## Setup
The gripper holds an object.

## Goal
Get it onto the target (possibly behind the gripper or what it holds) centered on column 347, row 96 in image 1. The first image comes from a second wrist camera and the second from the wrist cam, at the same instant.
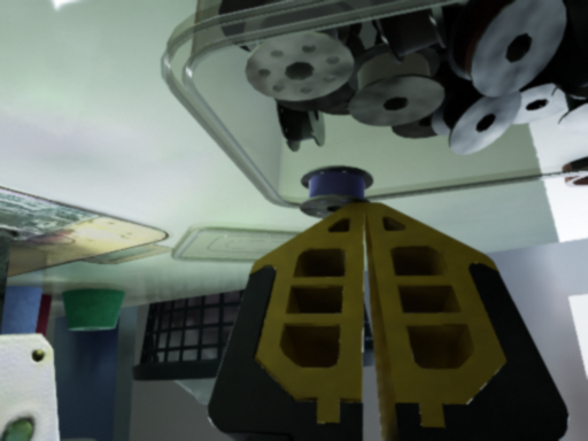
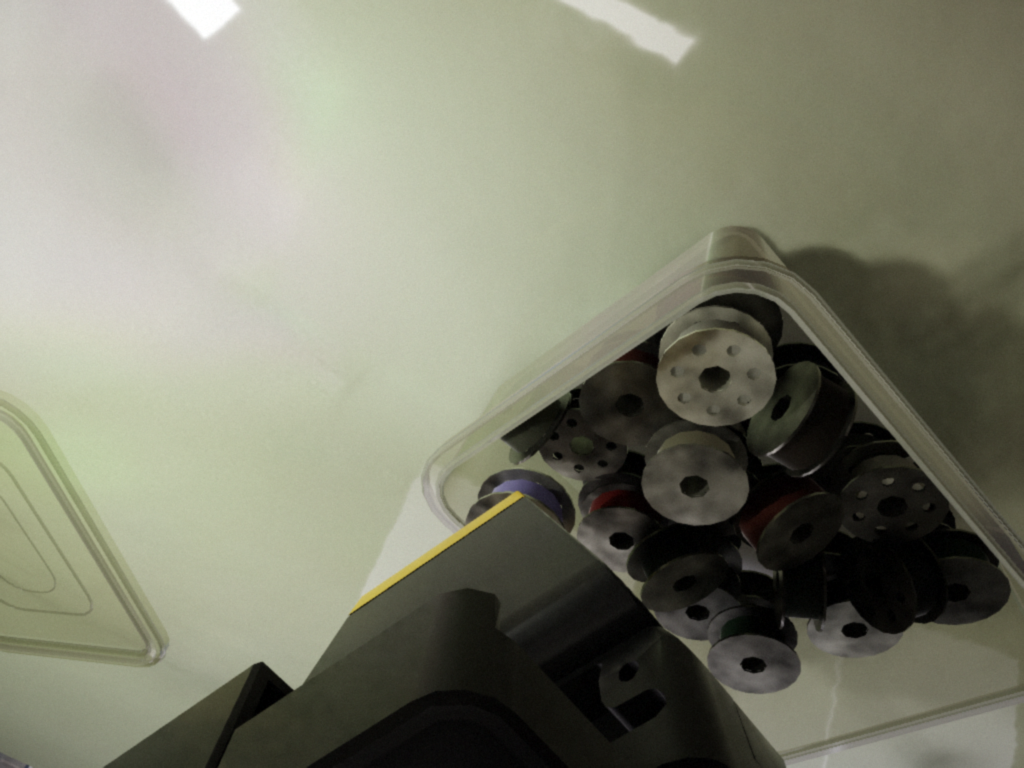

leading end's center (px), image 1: (336, 180)
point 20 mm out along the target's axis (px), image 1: (354, 160)
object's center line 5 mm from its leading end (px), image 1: (336, 196)
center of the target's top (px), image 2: (581, 446)
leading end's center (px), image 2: (526, 508)
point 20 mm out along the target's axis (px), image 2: (568, 505)
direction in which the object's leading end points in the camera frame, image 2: [0.26, -0.48, 0.84]
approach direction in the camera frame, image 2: [0.21, -0.56, 0.80]
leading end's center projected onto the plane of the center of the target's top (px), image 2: (545, 441)
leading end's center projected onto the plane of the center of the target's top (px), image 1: (330, 110)

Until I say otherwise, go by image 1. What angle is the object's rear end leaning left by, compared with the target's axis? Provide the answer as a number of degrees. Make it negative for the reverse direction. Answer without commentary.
6

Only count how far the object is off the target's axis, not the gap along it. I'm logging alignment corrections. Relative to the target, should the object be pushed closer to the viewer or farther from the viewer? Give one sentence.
It should be pushed closer to the viewer.

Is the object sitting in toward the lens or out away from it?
out

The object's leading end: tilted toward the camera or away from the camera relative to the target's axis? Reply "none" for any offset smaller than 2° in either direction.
none

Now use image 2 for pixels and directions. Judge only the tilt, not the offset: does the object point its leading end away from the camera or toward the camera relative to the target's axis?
away

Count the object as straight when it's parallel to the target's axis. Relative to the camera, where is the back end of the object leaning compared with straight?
Toward the camera
